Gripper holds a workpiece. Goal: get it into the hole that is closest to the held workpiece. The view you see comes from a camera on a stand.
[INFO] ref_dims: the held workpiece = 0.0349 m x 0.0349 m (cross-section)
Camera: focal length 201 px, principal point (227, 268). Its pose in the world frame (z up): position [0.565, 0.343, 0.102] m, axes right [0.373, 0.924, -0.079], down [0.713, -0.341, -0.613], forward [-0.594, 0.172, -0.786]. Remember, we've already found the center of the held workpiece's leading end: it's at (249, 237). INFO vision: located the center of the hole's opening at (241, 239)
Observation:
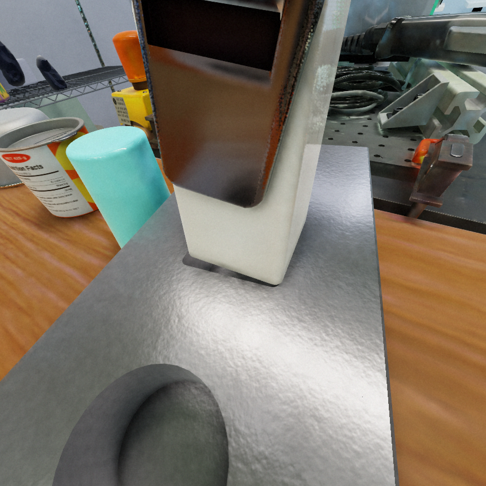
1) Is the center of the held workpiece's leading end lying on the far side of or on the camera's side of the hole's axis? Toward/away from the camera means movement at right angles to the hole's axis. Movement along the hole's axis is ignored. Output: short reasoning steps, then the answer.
Bottom at (249, 237), hole at (241, 239)
Gap along the axis ≈ 2.7 mm
Pushed straight in, it lands at (249, 242)
Its miss has a component of 3.0 px towards the camera
Scale that way ≈ 1.77 px/mm
Offset = 3.0 / 1.77 = 1.7 mm
Final answer: Camera's side
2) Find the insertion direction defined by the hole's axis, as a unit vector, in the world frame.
[0.00, 0.00, -1.00]
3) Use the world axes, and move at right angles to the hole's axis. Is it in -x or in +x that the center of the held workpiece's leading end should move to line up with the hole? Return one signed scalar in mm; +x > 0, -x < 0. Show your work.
Move right ≈ -2.9 mm, along [0.42, 0.91, 0.00]
Move away from the camera ≈ 1.7 mm, along [-0.91, 0.42, 0.00]
x: -2.9 × 0.42 + 1.7 × -0.91 = -2.8 mm
Final answer: -2.8
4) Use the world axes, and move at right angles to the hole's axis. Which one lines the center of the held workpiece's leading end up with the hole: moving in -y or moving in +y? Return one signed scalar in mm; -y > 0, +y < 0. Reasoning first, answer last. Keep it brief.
Move right ≈ -2.9 mm, along [0.42, 0.91, 0.00]
Move away from the camera ≈ 1.7 mm, along [-0.91, 0.42, 0.00]
y: -2.9 × 0.91 + 1.7 × 0.42 = -1.9 mm
Final answer: 1.9
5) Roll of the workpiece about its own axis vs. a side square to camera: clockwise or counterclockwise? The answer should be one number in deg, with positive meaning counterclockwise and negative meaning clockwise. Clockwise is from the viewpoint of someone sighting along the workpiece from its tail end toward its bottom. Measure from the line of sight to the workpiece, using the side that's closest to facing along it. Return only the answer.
-22
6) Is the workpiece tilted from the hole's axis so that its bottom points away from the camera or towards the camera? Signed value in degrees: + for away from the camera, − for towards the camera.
1
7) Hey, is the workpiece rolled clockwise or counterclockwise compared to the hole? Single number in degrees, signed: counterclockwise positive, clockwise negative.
-6
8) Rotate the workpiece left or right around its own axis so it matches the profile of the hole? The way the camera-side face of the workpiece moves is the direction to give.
Right
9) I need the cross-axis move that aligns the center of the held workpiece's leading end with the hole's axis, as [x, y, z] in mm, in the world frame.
[-2.8, -1.9, 0.0]
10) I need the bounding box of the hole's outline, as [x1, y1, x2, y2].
[179, 206, 296, 288]
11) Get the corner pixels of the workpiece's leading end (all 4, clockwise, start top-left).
(228, 202), (306, 219), (279, 288), (187, 256)
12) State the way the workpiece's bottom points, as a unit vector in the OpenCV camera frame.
[0.08, 0.59, 0.80]
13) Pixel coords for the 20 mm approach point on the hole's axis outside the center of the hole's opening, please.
(240, 194)
